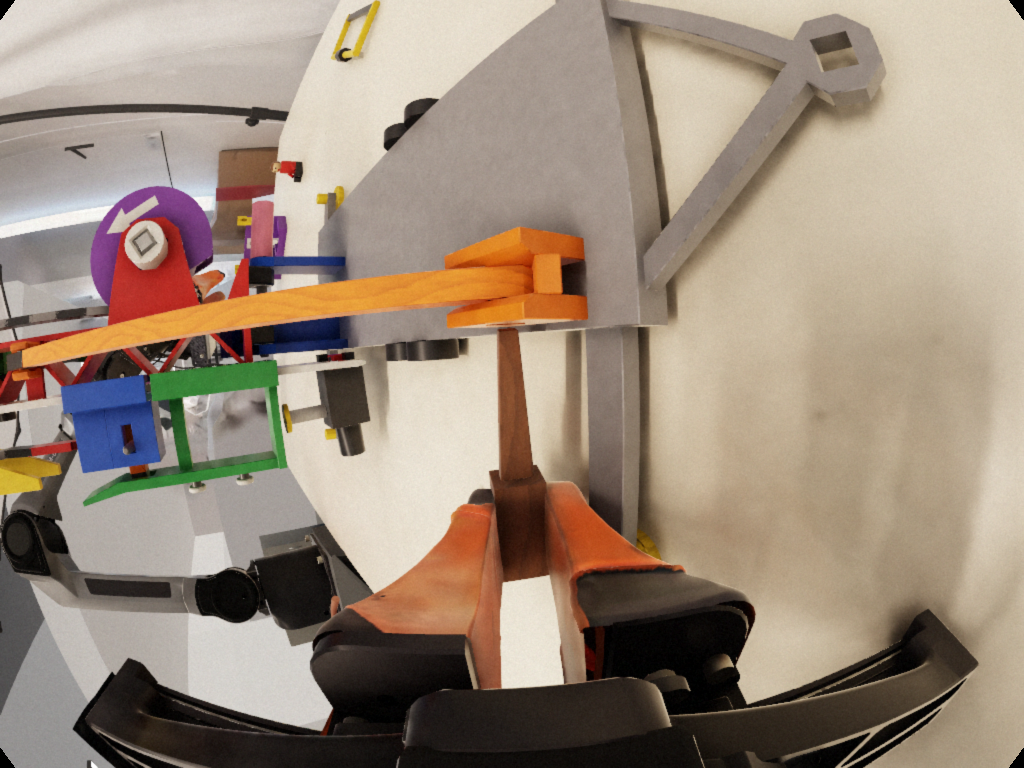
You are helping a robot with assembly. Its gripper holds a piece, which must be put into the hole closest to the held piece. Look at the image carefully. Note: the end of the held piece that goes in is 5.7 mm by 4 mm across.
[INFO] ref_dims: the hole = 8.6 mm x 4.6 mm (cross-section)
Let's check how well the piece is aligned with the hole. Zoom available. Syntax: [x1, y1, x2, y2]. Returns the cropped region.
[420, 290, 590, 460]
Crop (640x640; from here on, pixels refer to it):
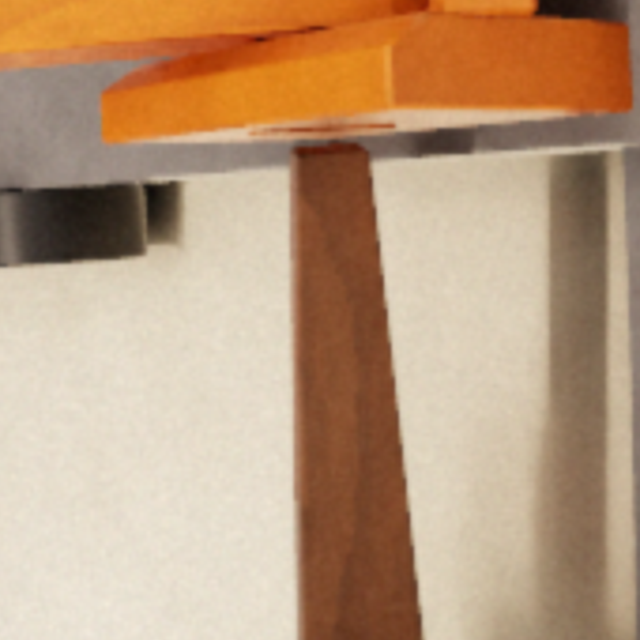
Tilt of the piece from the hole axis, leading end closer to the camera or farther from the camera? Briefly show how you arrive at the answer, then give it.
If it were straight, the piece would be seen about 88° from end-on
It's seen about 97° from end-on
Its rear end leans 97 - 88 = 9° farther from the camera, so its leading end points closer to the camera
Answer: Closer
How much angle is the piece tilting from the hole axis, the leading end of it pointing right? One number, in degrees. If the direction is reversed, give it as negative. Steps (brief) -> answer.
Leading end at [328, 148]
30 mm back along its center line: [355, 574]
If it were straight, that would be at [358, 595]
The difference has a component of 1.6 px left
At about 14.54 px/mm, that's 1.6 / 14.54 = 0.1 mm
Its rear end leans asin(0.1 / 30) = 0° that way
Answer: 0
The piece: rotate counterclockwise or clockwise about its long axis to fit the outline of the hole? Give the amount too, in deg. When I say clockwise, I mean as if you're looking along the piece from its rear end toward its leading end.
10° counterclockwise
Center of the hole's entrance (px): [322, 127]
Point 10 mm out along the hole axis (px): [332, 275]
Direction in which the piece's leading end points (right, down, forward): [-0.06, -0.97, -0.25]
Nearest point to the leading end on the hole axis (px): [323, 149]
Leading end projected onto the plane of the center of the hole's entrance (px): [326, 125]
